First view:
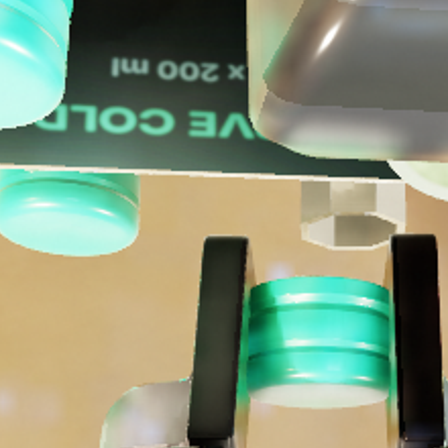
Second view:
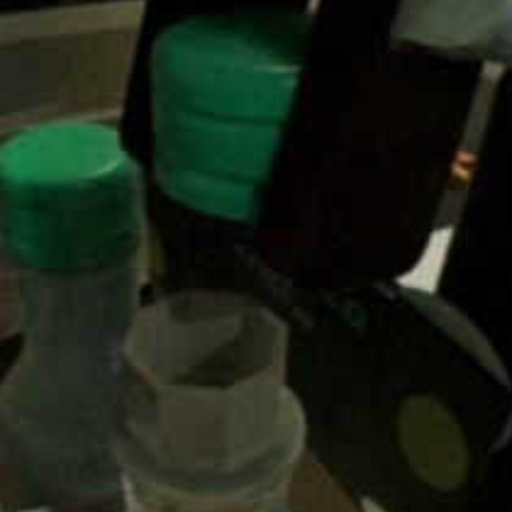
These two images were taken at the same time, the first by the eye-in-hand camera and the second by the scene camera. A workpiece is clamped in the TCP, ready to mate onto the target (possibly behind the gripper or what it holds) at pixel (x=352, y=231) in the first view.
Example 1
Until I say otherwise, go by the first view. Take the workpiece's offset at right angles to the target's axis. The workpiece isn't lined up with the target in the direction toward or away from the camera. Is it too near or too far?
Too near
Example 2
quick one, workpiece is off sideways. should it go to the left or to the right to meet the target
to the right
